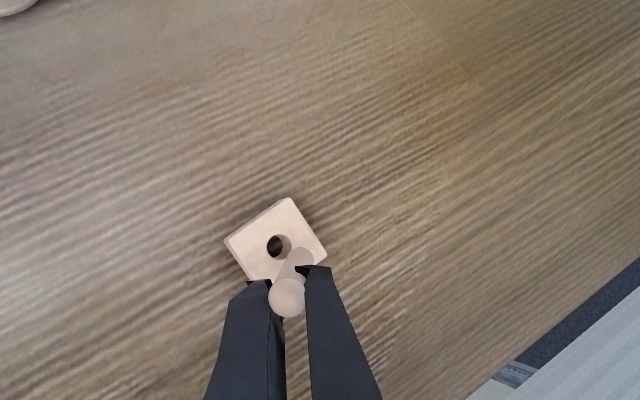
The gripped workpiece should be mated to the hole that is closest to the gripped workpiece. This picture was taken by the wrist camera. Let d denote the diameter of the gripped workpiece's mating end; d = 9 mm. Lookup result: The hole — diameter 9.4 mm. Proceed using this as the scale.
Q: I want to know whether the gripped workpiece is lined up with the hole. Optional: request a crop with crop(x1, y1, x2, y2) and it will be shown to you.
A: crop(230, 180, 370, 320)
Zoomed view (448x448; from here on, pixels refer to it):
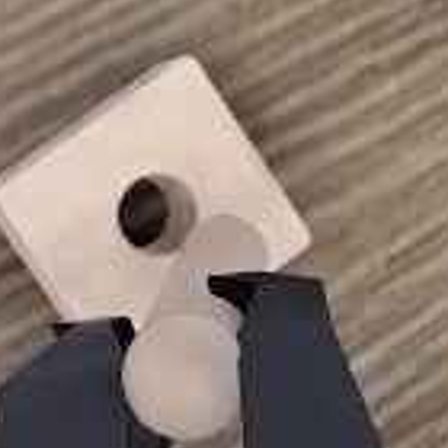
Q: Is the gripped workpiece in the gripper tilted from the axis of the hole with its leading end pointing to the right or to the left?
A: right
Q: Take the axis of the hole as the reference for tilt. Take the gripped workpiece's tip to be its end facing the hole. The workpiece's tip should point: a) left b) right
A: a
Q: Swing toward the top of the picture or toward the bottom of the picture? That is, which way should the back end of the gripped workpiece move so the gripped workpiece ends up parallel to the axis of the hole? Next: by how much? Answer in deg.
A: 6 degrees up
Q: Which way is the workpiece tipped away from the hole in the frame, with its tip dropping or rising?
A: rising
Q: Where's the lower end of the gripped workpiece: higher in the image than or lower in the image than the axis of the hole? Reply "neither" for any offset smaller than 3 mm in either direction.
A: lower
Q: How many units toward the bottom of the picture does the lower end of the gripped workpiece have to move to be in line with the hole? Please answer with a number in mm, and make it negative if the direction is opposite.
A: -3.7
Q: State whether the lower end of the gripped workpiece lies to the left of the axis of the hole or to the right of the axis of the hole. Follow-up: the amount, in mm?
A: 0.4 mm left
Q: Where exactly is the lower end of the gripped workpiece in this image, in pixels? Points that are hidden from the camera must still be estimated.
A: [225, 257]
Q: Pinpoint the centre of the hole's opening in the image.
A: [158, 214]
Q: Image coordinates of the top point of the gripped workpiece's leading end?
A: [224, 214]
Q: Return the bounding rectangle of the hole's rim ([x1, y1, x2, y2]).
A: [118, 173, 198, 255]
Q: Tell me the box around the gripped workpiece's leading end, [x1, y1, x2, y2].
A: [181, 214, 268, 301]
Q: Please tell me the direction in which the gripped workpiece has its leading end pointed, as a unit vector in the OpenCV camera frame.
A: [0.02, -0.03, 1.00]
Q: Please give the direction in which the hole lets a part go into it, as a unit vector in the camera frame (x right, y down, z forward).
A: [-0.31, 0.07, 0.95]
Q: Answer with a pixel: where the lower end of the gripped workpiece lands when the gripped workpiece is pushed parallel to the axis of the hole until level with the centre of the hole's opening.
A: [154, 245]
